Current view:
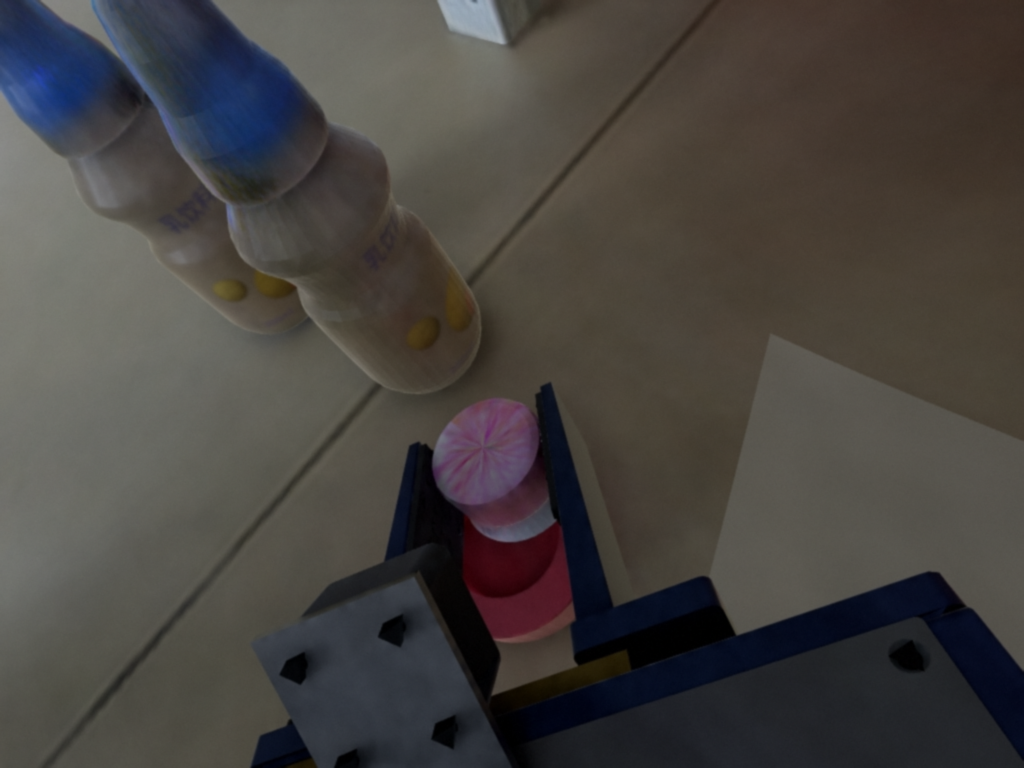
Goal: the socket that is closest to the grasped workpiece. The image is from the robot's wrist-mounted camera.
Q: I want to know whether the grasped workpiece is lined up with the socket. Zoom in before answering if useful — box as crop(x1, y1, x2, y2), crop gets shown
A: crop(380, 290, 760, 670)
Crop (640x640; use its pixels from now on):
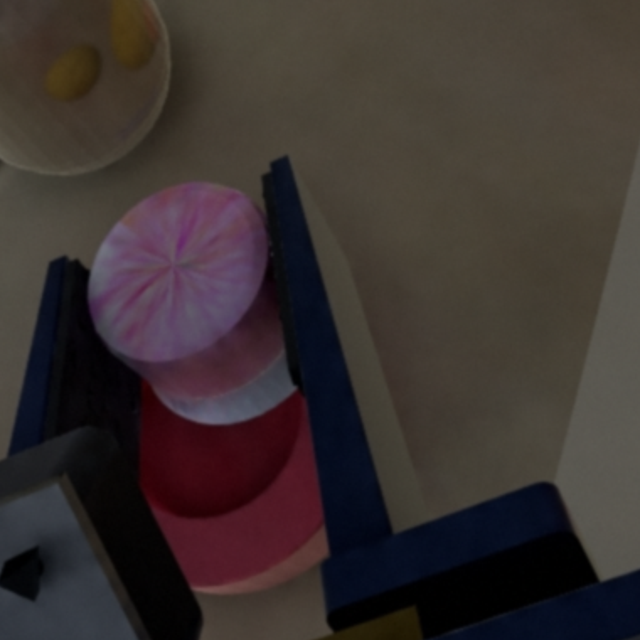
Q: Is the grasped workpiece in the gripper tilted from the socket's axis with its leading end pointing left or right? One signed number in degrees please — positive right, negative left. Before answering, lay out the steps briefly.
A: Leading end at (232, 325)
20 mm back along its center line: (187, 278)
If it were straight, that would be at (198, 292)
The difference has a component of 11.7 px left
At about 5.43 px/mm, that's 11.7 / 5.43 = 2.2 mm
Its rear end leans asin(2.2 / 20) = 6° that way, so its leading end points right
Answer: 6
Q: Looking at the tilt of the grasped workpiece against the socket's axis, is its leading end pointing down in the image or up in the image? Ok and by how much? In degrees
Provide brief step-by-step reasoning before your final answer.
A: Leading end at (232, 325)
20 mm back along its center line: (187, 278)
If it were straight, that would be at (198, 292)
The difference has a component of 15.7 px up in the image
At about 5.43 px/mm, that's 15.7 / 5.43 = 2.9 mm
Its rear end leans asin(2.9 / 20) = 8° that way, so its leading end points down in the image
Answer: down, 8°
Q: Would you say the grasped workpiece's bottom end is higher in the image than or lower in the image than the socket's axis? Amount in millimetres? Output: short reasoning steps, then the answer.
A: Leading end at (232, 325), socket at (201, 410)
Gap along the axis ≈ 17.5 mm
Pushed straight in, it lands at (258, 349)
Its miss has a component of 56.3 px up in the image
Scale that way ≈ 4.87 px/mm
Offset = 56.3 / 4.87 = 11.6 mm
Answer: higher, 11.6 mm
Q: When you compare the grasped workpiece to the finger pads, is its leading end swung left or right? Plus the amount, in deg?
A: 0°
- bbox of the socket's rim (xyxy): [107, 310, 301, 518]
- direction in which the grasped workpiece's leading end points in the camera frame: [0.41, 0.53, 0.75]
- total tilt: 10°
